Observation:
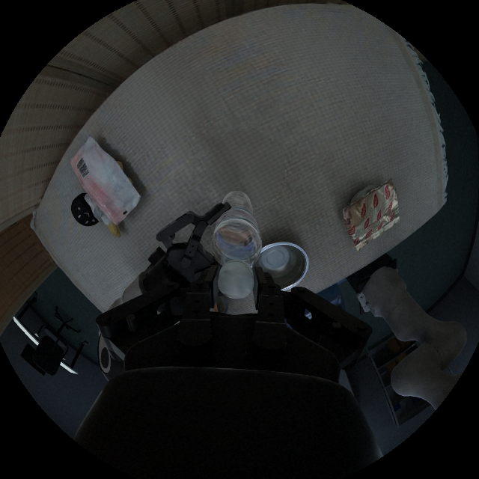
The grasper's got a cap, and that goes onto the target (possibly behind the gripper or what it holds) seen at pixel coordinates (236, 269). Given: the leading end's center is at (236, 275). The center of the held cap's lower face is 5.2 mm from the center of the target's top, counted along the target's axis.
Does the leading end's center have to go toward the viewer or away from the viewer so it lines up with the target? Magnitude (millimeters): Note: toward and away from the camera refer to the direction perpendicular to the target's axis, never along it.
2.1 mm toward
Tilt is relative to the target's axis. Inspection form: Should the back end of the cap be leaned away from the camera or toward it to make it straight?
The back end should be leaned 10° away from the camera.
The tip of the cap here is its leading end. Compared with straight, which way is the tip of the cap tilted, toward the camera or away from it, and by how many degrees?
Away from the camera, 10°
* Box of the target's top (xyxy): [223, 258, 250, 280]
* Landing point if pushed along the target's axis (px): (236, 271)
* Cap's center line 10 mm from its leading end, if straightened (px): (236, 282)
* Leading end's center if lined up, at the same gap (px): (236, 273)
